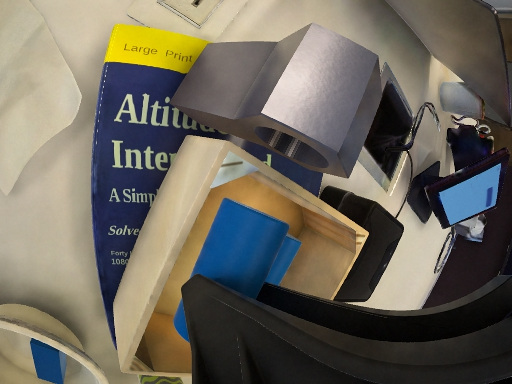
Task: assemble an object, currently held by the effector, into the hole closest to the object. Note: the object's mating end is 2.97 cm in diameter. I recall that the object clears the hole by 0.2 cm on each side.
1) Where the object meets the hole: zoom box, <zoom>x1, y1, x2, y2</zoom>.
<zoom>170, 60, 430, 320</zoom>
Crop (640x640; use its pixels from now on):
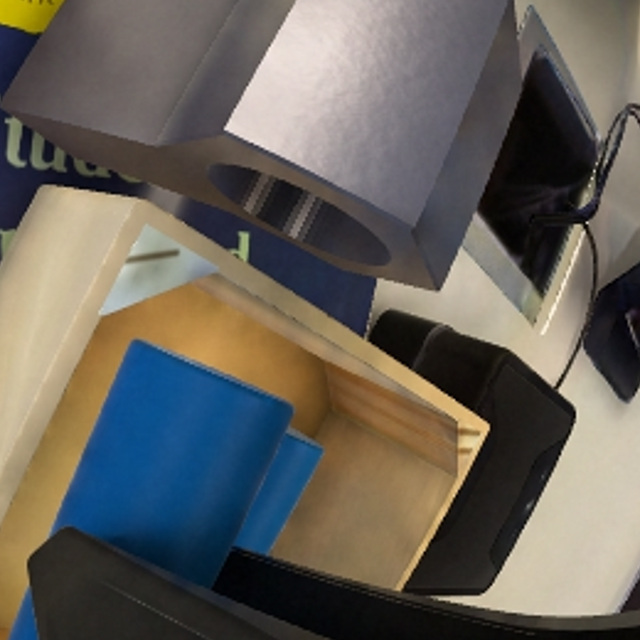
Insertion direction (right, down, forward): [0.46, -0.89, 0.00]
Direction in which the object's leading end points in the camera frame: [0.39, -0.92, 0.04]
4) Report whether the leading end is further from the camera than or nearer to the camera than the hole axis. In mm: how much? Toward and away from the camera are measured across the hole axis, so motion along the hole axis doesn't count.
2 mm further
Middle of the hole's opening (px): [297, 217]
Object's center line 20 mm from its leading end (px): [167, 480]
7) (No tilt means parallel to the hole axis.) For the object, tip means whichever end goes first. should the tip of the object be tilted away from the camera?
no
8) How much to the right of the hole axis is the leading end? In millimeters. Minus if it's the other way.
-1
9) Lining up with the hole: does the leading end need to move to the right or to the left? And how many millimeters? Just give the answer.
1 mm right
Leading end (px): [215, 370]
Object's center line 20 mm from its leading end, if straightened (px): [160, 476]
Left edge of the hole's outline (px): [204, 171]
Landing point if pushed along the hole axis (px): [292, 218]
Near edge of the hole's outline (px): [310, 192]
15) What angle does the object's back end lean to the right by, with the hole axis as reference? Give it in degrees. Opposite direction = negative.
4
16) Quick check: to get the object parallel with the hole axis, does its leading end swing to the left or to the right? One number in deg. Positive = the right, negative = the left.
4
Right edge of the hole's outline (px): [388, 265]
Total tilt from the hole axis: 4°
